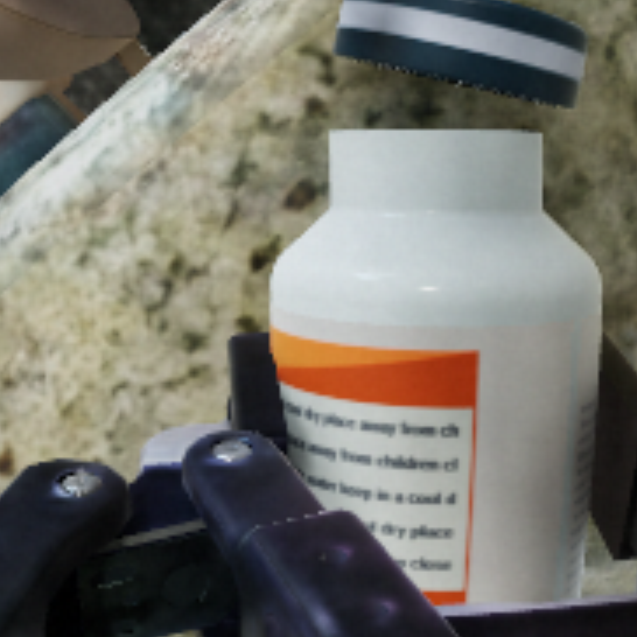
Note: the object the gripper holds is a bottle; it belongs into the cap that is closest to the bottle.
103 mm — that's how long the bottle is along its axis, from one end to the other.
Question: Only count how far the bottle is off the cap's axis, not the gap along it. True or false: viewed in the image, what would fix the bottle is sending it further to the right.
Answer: True
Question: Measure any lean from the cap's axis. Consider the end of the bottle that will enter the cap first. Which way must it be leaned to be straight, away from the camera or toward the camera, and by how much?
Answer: Toward the camera, 3°
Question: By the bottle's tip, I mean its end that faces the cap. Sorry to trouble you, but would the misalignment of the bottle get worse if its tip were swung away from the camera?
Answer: Yes
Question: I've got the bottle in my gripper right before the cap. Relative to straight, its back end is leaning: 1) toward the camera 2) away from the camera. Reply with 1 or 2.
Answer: 1
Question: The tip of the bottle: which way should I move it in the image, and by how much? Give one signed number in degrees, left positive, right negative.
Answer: -13°
